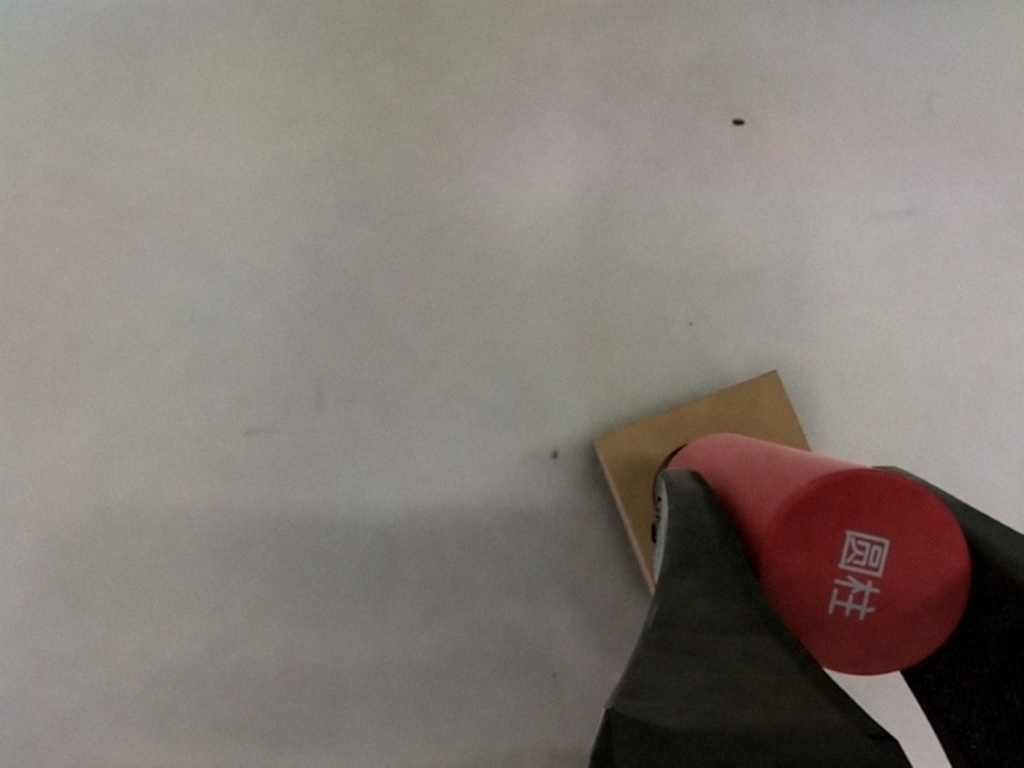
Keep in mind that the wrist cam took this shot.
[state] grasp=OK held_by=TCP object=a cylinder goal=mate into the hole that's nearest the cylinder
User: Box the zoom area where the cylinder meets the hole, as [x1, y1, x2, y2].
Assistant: [500, 340, 890, 730]
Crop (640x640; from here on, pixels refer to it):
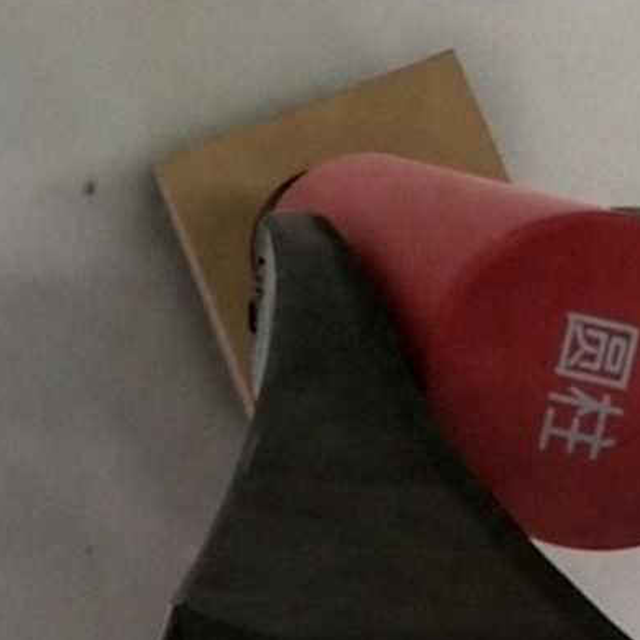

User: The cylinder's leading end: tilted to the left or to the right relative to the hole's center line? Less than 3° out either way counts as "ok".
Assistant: left

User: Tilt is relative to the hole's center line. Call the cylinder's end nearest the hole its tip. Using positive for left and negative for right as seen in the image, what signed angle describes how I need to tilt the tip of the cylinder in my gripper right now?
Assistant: -4°

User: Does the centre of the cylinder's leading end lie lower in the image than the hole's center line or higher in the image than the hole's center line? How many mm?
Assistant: higher, 2 mm

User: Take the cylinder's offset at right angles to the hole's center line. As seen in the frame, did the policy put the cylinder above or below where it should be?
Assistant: Above

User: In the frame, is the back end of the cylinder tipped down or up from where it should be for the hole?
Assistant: down

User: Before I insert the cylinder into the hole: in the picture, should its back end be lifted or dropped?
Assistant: Lifted
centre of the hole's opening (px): (343, 254)
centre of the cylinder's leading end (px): (367, 255)
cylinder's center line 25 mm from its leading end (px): (431, 295)
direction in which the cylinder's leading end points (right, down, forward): [0.03, -0.02, 1.00]
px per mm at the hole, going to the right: 6.2
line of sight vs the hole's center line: 12°

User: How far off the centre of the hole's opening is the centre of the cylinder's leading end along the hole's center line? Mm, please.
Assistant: Hard to tell when looking along the axis: about 19 to 39 mm. A look from the side would settle it.
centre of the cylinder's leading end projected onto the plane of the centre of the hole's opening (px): (328, 243)
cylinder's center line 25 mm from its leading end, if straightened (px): (416, 270)
